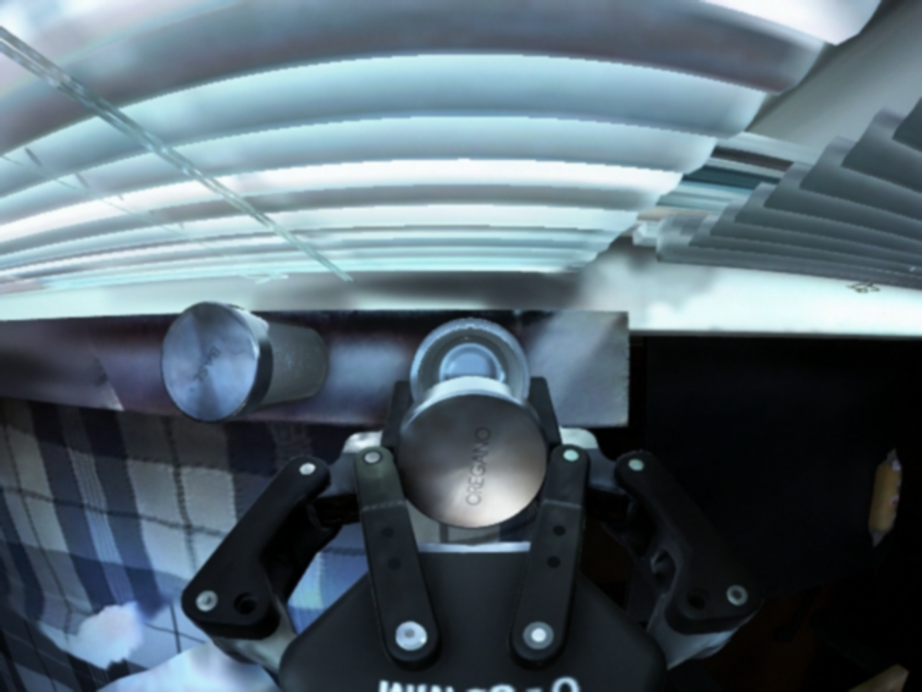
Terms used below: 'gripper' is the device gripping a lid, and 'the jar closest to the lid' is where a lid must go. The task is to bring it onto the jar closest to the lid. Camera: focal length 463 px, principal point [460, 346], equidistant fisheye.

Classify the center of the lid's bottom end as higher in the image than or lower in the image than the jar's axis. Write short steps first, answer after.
Leading end at [471, 445], jar at [470, 380]
Gap along the axis ≈ 8.0 mm
Pushed straight on, it lands at [471, 441]
Its miss has a component of 60.2 px down in the image
Scale that way ≈ 3.09 px/mm
Offset = 60.2 / 3.09 = 19.5 mm
Answer: Lower
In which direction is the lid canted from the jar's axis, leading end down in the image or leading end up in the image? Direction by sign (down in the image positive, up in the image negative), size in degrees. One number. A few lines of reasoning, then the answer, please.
Leading end at [471, 445]
10 mm back along its center line: [471, 460]
If it were straight, that would be at [471, 452]
The difference has a component of 8.1 px down in the image
At about 3.41 px/mm, that's 8.1 / 3.41 = 2.4 mm
Its tail end leans asin(2.4 / 10) = 14° that way, so its leading end points up in the image
Answer: -14
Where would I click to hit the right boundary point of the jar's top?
[530, 380]
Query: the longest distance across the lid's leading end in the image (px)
144 px
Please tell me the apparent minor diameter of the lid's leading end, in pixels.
131 px
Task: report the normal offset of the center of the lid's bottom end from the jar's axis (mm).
19.5 mm
